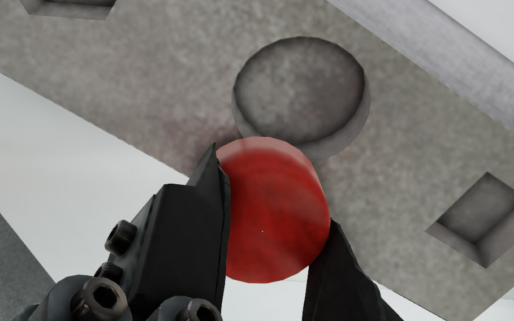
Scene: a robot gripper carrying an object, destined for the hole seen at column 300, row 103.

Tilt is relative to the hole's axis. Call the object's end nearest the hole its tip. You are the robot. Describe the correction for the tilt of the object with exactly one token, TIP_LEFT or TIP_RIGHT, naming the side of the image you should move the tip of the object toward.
TIP_RIGHT
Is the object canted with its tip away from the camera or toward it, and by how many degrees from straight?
Tip away from the camera, 6°
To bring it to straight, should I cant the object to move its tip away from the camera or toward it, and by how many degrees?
Tip toward the camera, 6°
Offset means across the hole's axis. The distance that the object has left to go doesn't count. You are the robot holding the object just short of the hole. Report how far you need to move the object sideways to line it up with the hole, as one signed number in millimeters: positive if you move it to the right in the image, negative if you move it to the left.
+11.2 mm
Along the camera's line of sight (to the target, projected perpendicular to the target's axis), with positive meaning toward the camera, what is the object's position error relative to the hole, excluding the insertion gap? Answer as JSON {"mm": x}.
{"mm": -21.3}
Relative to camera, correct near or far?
Near
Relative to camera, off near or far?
Far
